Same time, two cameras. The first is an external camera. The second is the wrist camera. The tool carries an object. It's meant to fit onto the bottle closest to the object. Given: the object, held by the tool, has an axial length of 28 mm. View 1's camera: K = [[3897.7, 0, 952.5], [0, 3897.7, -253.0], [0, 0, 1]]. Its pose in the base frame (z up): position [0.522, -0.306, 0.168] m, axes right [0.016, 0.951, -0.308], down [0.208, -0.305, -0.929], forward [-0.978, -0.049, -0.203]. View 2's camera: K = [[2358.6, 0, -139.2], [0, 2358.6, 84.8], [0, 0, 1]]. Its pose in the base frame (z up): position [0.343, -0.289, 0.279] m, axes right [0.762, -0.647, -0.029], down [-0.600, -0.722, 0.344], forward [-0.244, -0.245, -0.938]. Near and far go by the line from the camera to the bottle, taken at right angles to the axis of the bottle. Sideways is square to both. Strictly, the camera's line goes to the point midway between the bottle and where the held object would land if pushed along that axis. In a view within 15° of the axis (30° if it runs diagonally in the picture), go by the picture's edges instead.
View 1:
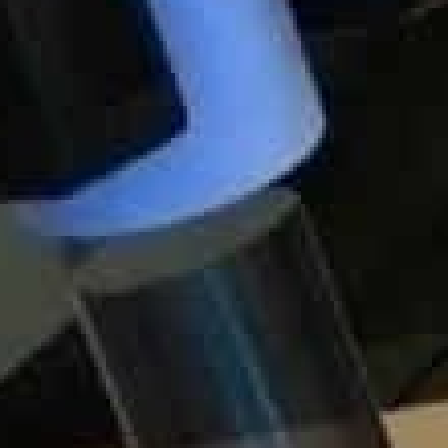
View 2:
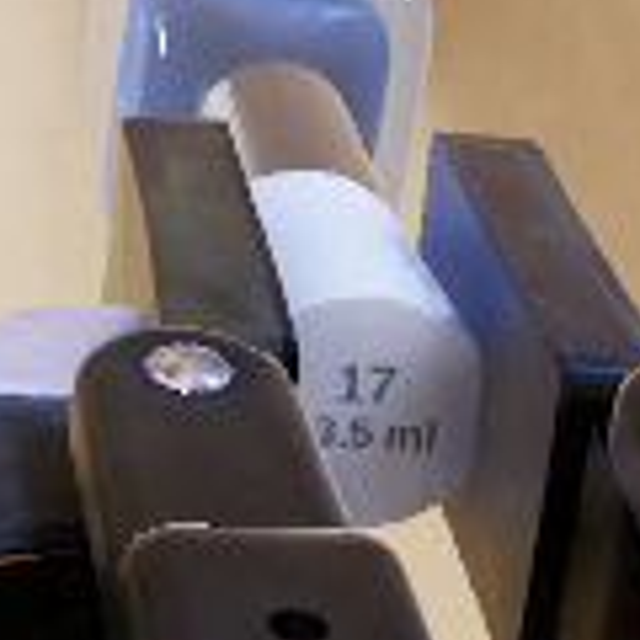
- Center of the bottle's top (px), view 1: (182, 238)
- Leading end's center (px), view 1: (173, 168)
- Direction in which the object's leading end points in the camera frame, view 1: [0.22, 0.93, 0.28]
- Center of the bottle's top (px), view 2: (315, 250)
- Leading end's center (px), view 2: (298, 279)
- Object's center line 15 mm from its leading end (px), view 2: (331, 347)
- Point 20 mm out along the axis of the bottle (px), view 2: (358, 369)
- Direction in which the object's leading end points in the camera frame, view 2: [0.03, -0.23, 0.97]
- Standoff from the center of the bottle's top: 3.4 mm
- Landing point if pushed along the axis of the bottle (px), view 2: (292, 260)
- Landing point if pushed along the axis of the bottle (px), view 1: (194, 225)
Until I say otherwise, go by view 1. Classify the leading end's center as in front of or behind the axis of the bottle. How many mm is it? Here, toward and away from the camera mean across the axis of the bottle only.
1.7 mm behind
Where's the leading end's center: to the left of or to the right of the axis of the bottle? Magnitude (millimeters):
0.9 mm right
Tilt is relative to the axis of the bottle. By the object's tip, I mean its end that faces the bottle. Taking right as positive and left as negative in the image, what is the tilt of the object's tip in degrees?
-4°
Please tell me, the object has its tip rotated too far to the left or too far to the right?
Too far to the left.
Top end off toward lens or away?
toward
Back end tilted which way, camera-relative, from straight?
Toward the camera.
